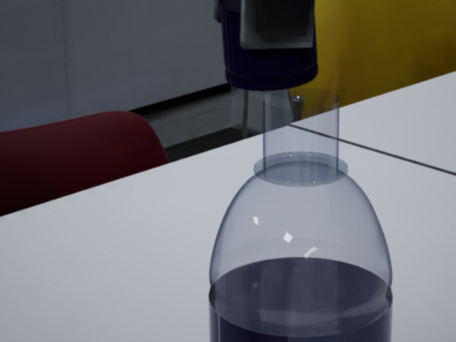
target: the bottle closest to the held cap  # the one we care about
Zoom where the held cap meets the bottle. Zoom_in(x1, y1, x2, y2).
zoom_in(150, 0, 430, 280)
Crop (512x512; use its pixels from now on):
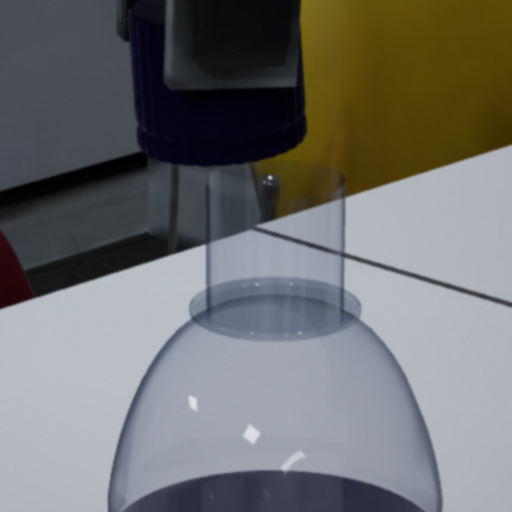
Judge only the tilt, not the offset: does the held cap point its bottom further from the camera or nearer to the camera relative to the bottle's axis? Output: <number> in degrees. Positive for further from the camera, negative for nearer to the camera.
+3
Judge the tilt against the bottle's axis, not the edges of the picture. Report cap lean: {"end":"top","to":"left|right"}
{"end":"top","to":"left"}
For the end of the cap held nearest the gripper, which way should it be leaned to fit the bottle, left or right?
right
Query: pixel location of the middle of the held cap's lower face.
(222, 140)
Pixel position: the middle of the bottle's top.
(275, 304)
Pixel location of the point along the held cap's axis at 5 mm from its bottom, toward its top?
(220, 113)
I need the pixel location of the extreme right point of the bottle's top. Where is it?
(362, 304)
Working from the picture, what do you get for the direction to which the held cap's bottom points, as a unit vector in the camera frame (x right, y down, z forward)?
[0.08, 0.92, 0.38]
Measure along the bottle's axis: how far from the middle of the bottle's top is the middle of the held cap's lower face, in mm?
31 mm
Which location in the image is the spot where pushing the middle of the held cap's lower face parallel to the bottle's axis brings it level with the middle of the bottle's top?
(223, 303)
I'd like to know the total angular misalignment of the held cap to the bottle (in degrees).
4°
